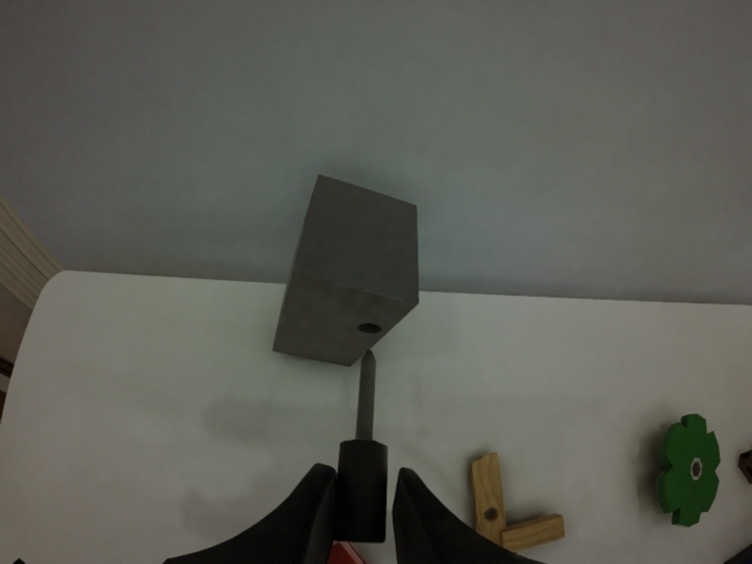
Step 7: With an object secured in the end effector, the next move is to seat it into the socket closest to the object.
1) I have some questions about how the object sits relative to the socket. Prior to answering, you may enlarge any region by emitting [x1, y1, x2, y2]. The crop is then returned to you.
[300, 300, 460, 460]
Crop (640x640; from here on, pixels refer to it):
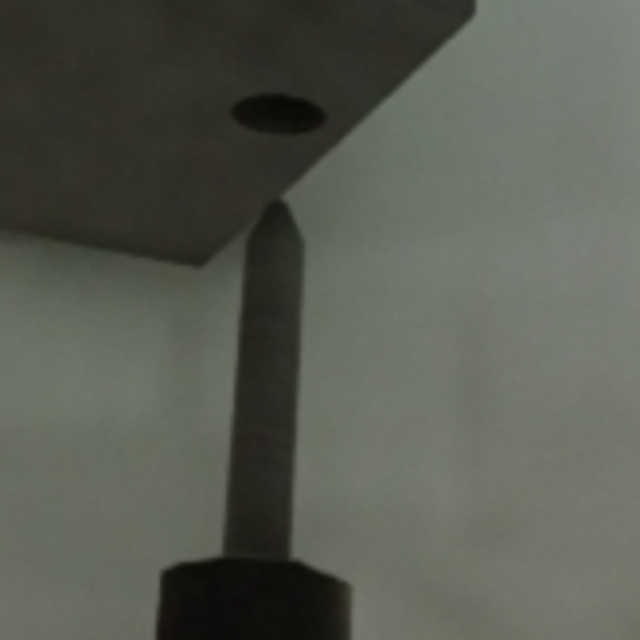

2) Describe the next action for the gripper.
Swing the object's back end 14° away from the viewer, pivoting on its leading end. Shift the object 4.8 mm away from the viewer. Then push it straight in.
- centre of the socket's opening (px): (278, 115)
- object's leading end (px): (278, 204)
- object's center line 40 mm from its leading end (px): (254, 581)
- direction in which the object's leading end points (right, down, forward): [0.04, -0.69, 0.72]
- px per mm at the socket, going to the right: 9.2
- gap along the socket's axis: 12.2 mm
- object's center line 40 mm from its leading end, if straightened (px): (249, 599)
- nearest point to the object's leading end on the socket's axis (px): (270, 219)
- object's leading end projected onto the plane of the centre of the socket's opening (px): (285, 96)
